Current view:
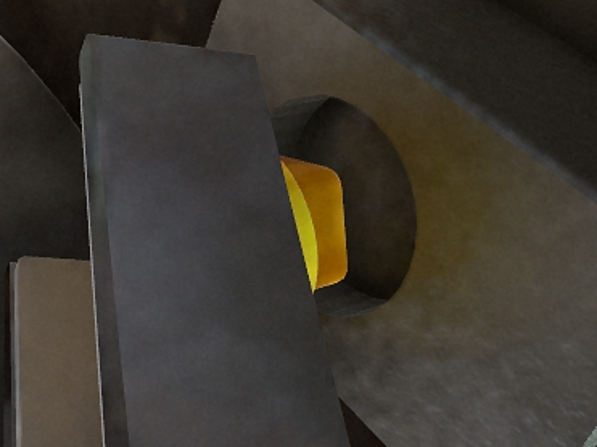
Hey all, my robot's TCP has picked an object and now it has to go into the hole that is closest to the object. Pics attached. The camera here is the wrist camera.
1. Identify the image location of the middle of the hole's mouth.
(322, 206)
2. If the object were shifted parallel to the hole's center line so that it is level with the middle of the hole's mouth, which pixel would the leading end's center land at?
(322, 212)
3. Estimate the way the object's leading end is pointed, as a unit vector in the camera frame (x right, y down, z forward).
[0.88, -0.18, 0.43]
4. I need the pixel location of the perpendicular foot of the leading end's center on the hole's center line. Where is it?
(309, 209)
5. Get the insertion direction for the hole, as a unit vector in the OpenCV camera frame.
[0.80, -0.12, 0.59]
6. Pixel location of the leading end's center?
(309, 215)
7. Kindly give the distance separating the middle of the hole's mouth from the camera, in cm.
14.4 cm
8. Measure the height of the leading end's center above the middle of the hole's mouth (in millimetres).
2.5 mm
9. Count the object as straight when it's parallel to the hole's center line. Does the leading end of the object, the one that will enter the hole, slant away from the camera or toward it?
toward
